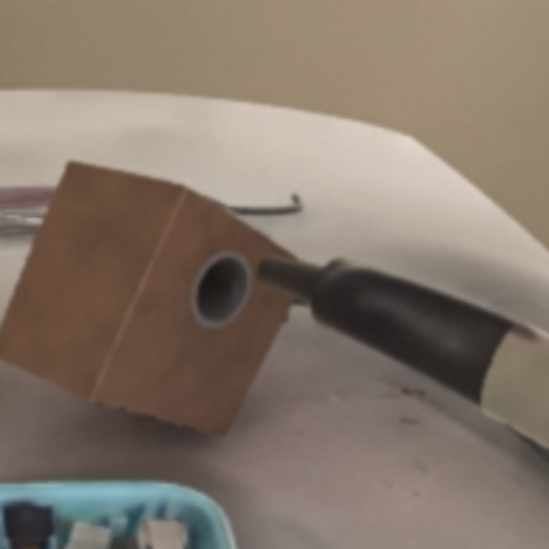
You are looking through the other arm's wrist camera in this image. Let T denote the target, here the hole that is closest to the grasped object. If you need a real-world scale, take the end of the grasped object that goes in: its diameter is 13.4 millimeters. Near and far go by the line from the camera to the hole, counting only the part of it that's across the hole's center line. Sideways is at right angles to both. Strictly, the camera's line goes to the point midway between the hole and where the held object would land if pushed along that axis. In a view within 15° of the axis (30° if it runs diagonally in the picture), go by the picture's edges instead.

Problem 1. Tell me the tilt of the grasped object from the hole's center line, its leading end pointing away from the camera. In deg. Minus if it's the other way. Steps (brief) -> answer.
Leading end at (266, 268)
30 mm back along its center line: (421, 327)
If it were straight, that would be at (411, 331)
The difference has a component of 8.5 px away from the camera
At about 2.79 px/mm, that's 8.5 / 2.79 = 3.0 mm
Its rear end leans asin(3.0 / 30) = 6° that way, so its leading end points towards the camera
So: -6
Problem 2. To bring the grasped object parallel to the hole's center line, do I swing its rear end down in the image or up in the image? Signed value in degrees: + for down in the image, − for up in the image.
3
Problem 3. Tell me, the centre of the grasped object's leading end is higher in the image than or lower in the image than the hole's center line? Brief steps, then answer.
Leading end at (266, 268), hole at (222, 290)
Gap along the axis ≈ 10.6 mm
Pushed straight in, it lands at (220, 252)
Its miss has a component of 35.0 px up in the image
Scale that way ≈ 4.87 px/mm
Offset = 35.0 / 4.87 = 7.2 mm
So: Higher
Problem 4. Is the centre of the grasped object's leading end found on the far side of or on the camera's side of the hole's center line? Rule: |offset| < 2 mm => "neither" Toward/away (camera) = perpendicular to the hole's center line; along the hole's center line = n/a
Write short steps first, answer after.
Leading end at (266, 268), hole at (222, 290)
Gap along the axis ≈ 10.6 mm
Pushed straight in, it lands at (220, 252)
Its miss has a component of 15.6 px towards the camera
Scale that way ≈ 3.4 px/mm
Offset = 15.6 / 3.4 = 4.6 mm
So: Camera's side
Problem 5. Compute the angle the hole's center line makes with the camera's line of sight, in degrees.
53 degrees
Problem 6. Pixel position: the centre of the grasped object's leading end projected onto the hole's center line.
(266, 307)
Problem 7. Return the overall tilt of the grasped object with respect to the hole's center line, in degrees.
6 degrees
